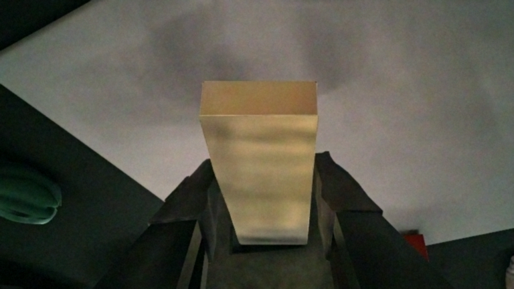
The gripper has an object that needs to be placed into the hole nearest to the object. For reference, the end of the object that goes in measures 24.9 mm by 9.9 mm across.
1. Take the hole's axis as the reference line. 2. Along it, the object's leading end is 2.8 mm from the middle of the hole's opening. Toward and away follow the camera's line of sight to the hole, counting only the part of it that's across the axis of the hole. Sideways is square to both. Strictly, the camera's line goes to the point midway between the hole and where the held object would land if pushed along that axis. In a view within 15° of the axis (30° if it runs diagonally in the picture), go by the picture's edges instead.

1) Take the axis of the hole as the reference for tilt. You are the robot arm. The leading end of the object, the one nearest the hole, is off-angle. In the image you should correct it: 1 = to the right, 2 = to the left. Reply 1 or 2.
1
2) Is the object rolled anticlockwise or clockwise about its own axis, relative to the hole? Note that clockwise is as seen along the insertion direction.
clockwise
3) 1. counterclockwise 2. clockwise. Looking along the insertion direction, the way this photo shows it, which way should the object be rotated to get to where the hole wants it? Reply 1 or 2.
1
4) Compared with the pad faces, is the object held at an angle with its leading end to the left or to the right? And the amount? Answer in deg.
1° right
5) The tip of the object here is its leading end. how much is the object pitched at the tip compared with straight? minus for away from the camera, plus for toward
-7°
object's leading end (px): [273, 232]
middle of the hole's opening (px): [266, 236]
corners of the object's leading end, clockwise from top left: [240, 219], [306, 219], [307, 245], [239, 244]
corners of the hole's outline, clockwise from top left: [232, 226], [299, 219], [301, 246], [232, 253]
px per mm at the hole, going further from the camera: 2.4
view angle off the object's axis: 22°
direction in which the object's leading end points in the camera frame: [0.07, 0.54, 0.84]
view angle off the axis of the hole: 29°
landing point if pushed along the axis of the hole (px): [274, 235]
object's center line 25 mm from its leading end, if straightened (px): [258, 197]
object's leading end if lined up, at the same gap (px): [264, 233]
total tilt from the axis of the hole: 10°
